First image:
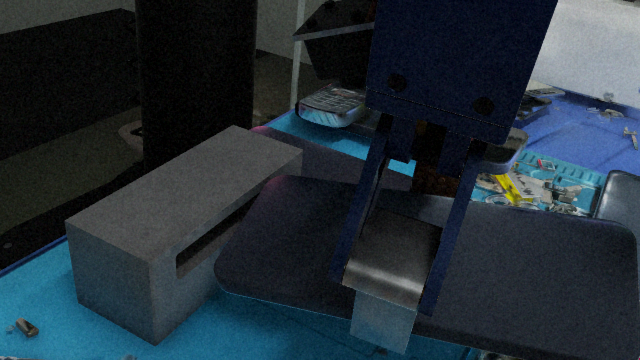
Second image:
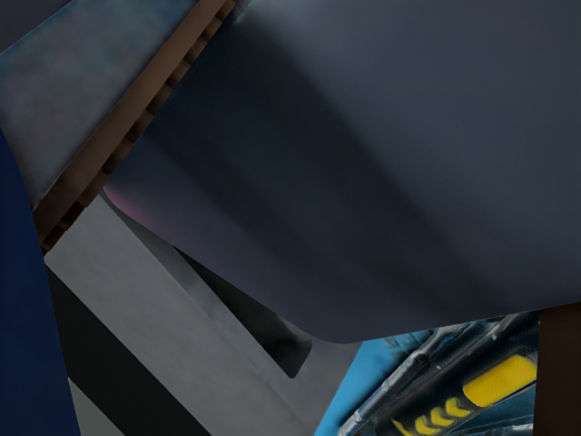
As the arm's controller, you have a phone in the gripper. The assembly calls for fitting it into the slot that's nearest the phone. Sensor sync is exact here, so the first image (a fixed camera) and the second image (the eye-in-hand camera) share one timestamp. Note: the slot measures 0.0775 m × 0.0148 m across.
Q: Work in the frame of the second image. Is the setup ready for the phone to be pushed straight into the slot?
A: Not yet. Swing the phone's rear end 3.6° down in the image and 11.3° away from the camera, pivoting on its leading end. Roll it 12.1° clockwise, as seen from its rear end. Move the phone 2.9 mm away from the camera. Then guide it straight in.
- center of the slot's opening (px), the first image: (230, 226)
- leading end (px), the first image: (243, 226)
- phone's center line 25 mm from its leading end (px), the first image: (291, 234)
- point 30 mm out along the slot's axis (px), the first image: (283, 249)
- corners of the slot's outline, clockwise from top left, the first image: (175, 255), (275, 180), (274, 203), (176, 282)
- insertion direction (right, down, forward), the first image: [-0.87, -0.32, 0.38]
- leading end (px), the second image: (226, 260)
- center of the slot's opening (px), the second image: (217, 260)
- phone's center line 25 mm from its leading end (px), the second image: (271, 236)
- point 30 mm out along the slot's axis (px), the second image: (291, 233)
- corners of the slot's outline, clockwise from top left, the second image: (99, 162), (137, 130), (316, 341), (292, 381)
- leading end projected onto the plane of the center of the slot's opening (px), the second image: (210, 266)
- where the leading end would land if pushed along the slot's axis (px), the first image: (231, 221)
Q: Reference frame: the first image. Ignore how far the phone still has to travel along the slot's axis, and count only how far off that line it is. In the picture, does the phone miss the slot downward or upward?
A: It misses upward in the picture.
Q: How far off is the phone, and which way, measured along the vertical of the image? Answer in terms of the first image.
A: 2.6 mm toward the top
